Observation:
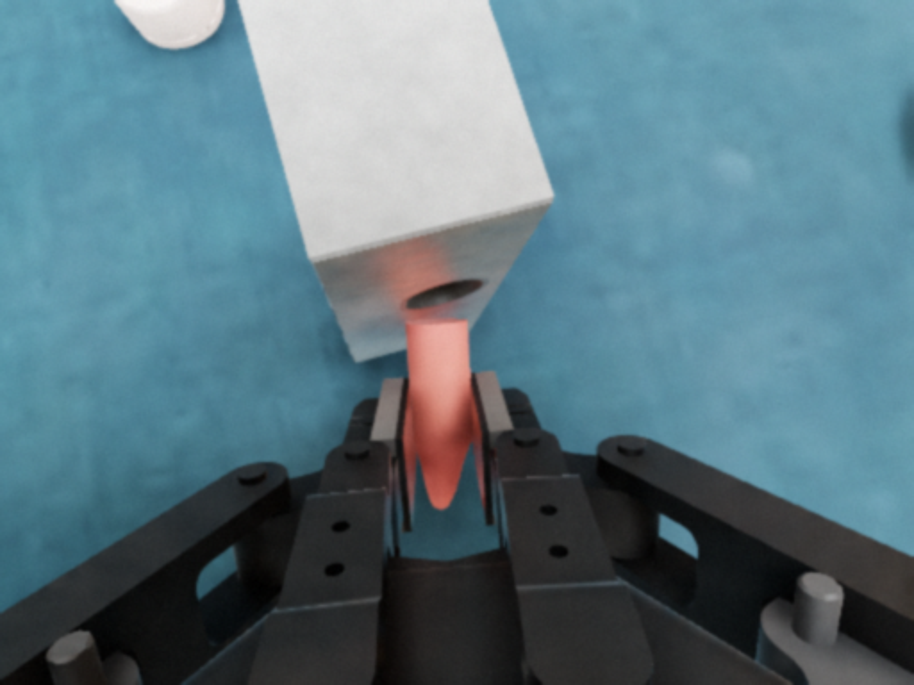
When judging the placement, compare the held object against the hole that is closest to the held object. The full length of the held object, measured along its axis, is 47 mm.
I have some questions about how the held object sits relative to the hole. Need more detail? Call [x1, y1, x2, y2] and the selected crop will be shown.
[400, 160, 770, 530]
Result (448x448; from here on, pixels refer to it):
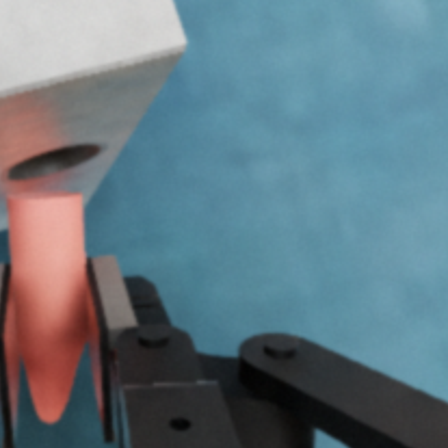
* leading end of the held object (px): [43, 195]
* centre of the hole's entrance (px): [53, 162]
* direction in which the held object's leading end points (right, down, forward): [-0.05, -0.99, -0.12]
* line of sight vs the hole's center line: 77 degrees
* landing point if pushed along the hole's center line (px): [39, 180]
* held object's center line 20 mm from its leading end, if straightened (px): [71, 289]
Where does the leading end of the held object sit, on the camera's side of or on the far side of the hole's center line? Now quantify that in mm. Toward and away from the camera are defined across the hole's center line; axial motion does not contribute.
12.7 mm to the far side
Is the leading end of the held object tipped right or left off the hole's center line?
right
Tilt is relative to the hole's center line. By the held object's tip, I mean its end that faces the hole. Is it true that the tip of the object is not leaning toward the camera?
No
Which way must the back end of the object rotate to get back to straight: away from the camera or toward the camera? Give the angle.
Toward the camera, 15°
